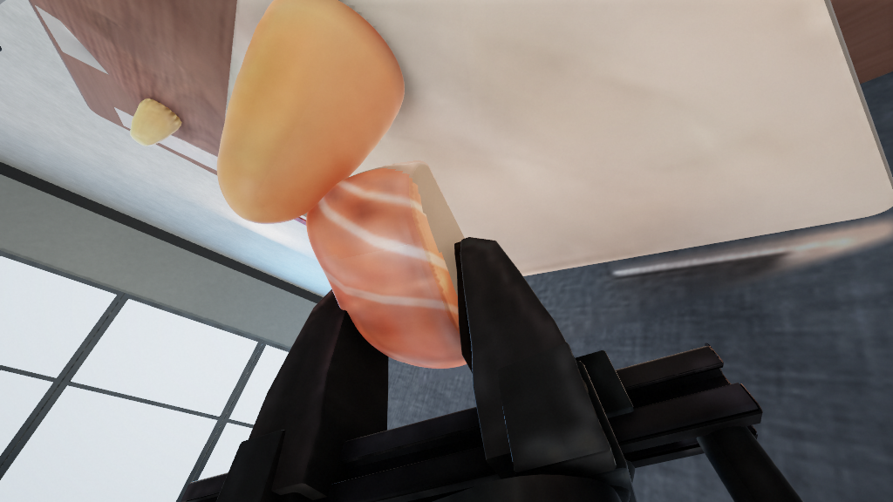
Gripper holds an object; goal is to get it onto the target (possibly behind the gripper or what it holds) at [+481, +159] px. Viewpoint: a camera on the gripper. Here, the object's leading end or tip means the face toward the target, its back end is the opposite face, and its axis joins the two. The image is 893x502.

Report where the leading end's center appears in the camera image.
[418, 246]
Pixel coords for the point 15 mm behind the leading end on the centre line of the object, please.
[405, 283]
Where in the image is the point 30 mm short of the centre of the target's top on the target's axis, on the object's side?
[454, 243]
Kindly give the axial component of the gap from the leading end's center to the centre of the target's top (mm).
31.5
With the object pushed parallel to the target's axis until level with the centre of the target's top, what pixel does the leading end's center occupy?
[449, 162]
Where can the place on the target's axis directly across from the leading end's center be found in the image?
[452, 248]
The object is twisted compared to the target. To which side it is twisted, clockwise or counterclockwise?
Clockwise
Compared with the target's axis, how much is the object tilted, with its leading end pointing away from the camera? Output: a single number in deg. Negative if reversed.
25
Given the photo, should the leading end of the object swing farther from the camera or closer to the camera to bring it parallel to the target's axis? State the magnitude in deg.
25° closer
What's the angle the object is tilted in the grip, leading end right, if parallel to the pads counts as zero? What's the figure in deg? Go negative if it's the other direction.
13
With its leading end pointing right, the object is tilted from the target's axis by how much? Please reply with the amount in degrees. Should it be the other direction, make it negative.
-2
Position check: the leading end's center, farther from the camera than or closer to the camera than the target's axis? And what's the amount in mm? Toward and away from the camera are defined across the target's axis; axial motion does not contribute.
6.5 mm farther
